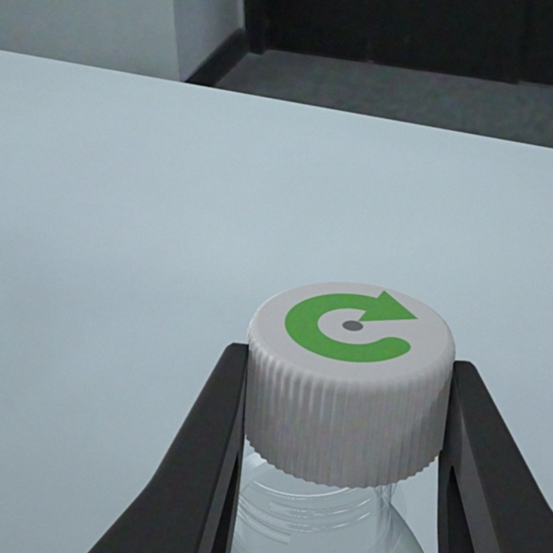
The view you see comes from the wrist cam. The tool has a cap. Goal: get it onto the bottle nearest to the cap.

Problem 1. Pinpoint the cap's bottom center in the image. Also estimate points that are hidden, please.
(343, 421)
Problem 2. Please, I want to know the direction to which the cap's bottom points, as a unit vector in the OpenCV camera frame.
[-0.08, 0.93, 0.35]
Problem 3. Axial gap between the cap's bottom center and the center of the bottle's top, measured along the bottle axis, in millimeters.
4.9 mm
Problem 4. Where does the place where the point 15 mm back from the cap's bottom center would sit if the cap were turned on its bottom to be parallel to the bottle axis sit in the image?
(344, 346)
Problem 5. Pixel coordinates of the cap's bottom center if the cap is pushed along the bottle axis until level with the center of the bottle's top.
(343, 444)
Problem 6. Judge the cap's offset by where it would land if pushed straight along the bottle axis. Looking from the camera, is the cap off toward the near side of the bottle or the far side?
Near side
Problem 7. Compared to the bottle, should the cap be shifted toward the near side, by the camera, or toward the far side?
Toward the far side, 2.5 mm.
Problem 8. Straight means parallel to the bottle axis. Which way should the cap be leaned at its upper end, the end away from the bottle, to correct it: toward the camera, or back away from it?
Toward the camera
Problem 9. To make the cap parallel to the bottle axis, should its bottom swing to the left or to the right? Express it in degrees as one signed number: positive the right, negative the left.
4
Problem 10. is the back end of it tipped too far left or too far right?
right
